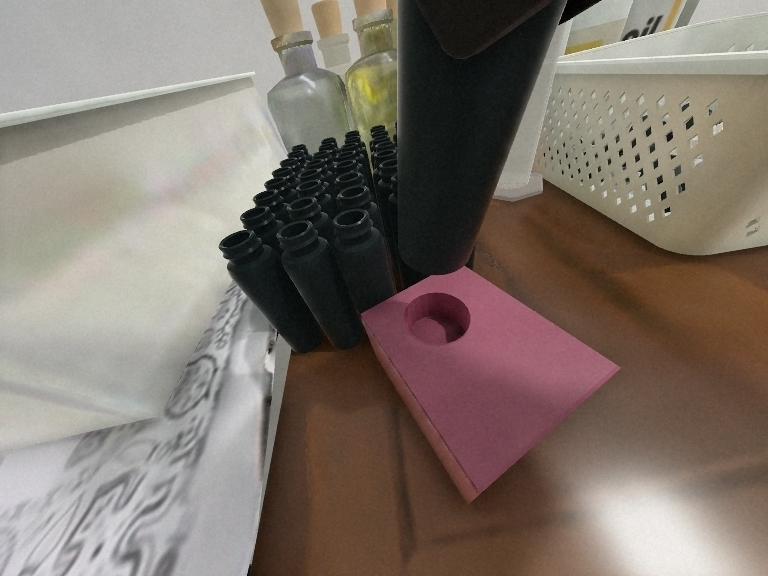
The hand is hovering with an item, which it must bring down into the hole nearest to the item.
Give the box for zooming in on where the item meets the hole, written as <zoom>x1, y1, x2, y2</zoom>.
<zoom>240, 50, 610, 420</zoom>
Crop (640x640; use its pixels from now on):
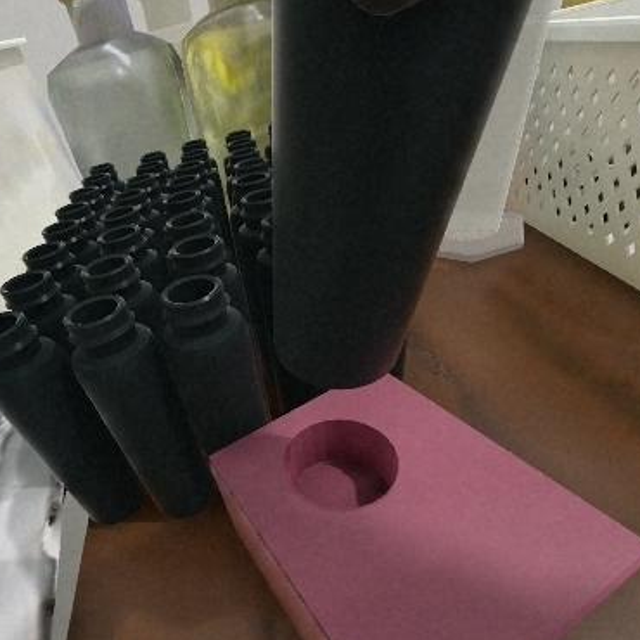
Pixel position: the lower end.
[334, 344]
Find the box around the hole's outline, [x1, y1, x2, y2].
[282, 419, 398, 509]
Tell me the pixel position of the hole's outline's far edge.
[337, 419]
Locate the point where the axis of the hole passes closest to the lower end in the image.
[334, 344]
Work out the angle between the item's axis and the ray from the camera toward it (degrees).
44
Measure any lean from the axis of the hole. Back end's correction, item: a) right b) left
b
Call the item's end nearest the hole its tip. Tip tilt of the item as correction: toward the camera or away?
As correction, the tip should be tilted 11° toward the camera.
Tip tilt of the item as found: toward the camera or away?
As found, the tip is tilted 11° away from the camera.
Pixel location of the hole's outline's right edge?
[398, 459]
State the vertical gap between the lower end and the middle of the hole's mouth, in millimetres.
28.4
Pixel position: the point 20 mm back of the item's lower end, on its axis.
[356, 218]
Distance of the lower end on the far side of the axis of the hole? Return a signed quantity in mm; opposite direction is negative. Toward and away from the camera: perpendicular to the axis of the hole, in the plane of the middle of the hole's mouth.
-0.1
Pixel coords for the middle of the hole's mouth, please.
[338, 459]
